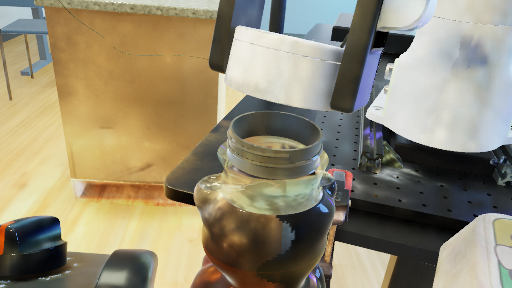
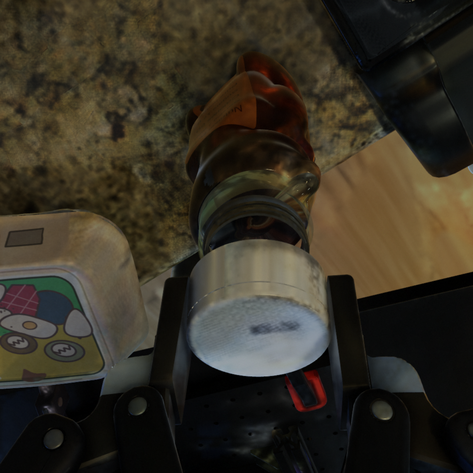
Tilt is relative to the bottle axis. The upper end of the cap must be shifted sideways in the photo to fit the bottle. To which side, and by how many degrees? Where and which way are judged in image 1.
Left, 6.7°
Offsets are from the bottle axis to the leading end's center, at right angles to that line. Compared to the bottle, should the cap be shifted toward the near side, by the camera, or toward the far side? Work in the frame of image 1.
Toward the near side, 1.4 mm.
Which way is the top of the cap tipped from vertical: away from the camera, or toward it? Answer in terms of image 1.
away
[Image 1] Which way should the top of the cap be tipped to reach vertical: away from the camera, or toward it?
toward
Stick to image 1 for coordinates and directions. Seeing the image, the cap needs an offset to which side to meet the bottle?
The left
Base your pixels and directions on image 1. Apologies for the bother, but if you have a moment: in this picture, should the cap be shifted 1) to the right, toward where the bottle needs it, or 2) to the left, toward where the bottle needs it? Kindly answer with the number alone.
2
